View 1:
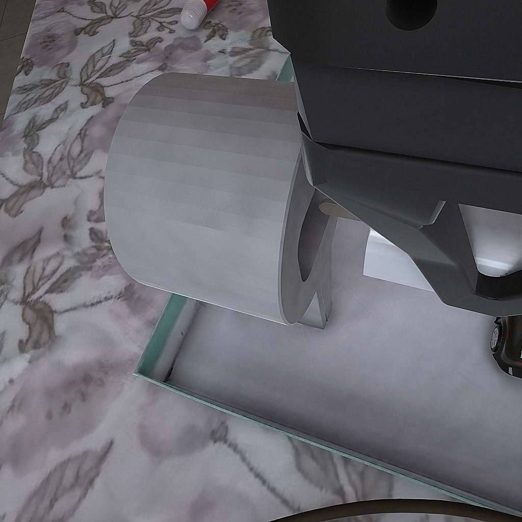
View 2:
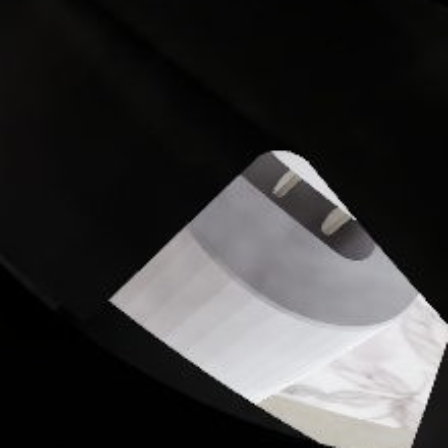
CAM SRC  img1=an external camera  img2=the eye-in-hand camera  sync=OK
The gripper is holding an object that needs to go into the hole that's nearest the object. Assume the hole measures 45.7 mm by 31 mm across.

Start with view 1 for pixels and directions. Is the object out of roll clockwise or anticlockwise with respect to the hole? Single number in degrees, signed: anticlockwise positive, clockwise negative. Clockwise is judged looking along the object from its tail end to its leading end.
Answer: +2
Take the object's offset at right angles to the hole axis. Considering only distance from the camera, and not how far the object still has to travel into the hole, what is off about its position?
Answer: It is too close to the camera
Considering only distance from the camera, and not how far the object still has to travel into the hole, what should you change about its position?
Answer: Move it farther from the camera
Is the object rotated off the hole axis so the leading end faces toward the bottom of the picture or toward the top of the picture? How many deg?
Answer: 1° up
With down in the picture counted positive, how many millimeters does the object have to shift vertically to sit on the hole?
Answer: 8 mm
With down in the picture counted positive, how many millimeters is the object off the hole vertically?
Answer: -8 mm
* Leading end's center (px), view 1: (325, 188)
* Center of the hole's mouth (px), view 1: (320, 212)
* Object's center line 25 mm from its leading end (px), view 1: (412, 203)
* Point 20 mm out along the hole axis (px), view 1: (380, 223)
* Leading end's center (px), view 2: (300, 210)
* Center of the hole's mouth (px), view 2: (305, 172)
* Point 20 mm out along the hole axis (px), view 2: (361, 119)
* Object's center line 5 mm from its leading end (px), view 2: (315, 197)
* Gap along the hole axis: 3 mm
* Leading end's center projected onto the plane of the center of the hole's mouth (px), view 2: (292, 218)
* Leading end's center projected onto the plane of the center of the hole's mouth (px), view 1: (315, 186)
